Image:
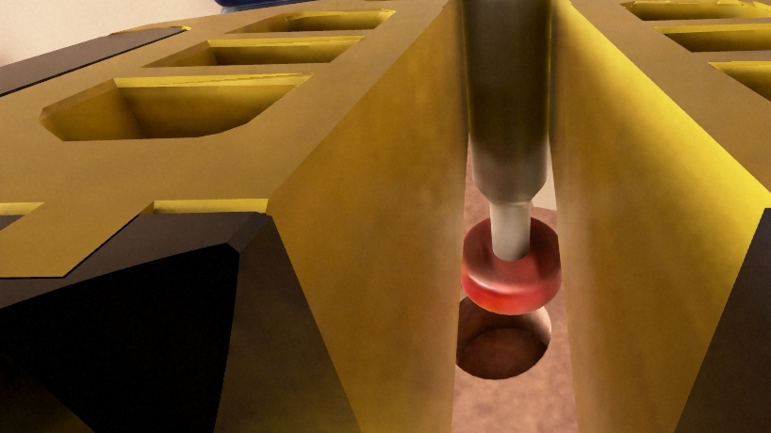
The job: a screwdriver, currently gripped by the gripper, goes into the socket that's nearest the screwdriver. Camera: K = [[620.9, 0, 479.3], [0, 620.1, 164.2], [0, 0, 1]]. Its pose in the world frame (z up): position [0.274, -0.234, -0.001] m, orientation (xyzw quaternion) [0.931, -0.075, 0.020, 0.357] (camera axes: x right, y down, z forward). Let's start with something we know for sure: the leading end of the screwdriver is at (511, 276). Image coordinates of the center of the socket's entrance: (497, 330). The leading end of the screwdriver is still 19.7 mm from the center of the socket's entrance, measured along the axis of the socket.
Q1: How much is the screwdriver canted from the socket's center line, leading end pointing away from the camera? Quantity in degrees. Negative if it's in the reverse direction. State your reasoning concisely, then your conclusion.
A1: If it were straight, the screwdriver would be seen about 38° from end-on
It's seen about 41° from end-on
Its back end leans 41 - 38 = 3° further from the camera, so its leading end points nearer to the camera
So: -3
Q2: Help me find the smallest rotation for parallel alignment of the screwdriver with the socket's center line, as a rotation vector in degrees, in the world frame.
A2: [3, 0, 5]
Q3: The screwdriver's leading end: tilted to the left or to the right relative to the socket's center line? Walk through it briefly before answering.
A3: Leading end at (511, 276)
30 mm back along its center line: (508, 121)
If it were straight, that would be at (490, 131)
The difference has a component of 20.4 px to the right
At about 7.78 px/mm, that's 20.4 / 7.78 = 2.6 mm
Its back end leans asin(2.6 / 30) = 5° that way, so its leading end points to the left
So: left
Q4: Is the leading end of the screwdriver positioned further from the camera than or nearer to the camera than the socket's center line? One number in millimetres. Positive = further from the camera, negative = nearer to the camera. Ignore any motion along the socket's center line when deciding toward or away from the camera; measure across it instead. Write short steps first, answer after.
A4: Leading end at (511, 276), socket at (497, 330)
Gap along the axis ≈ 19.7 mm
Pushed straight in, it lands at (521, 342)
Its miss has a component of 16.7 px nearer to the camera
Scale that way ≈ 4.79 px/mm
Offset = 16.7 / 4.79 = 3.5 mm
So: -3.5
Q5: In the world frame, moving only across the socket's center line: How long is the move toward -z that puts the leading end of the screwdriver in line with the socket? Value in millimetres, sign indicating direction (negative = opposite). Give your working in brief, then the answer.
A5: Move to the right ≈ -3.9 mm, along [1.00, 0.00, -0.02]
Move further from the camera ≈ 3.5 mm, along [-0.02, 0.00, -1.00]
z: -3.9 × -0.02 + 3.5 × -1.0 = -3.4 mm
So: 3.4
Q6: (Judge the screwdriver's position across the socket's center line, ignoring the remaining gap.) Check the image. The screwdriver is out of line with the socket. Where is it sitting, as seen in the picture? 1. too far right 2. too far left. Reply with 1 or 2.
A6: 1
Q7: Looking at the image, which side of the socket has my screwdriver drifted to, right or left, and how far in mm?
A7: Right, 3.9 mm
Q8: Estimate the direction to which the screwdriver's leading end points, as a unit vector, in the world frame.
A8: [-0.09, -0.99, 0.06]
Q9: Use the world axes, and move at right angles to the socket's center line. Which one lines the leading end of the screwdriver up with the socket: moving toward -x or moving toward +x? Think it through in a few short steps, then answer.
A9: Move to the right ≈ -3.9 mm, along [1.00, 0.00, -0.02]
Move further from the camera ≈ 3.5 mm, along [-0.02, 0.00, -1.00]
x: -3.9 × 1.0 + 3.5 × -0.02 = -4.0 mm
So: -x
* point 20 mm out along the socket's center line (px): (484, 262)
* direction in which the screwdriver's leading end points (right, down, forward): [0.04, 0.78, 0.62]
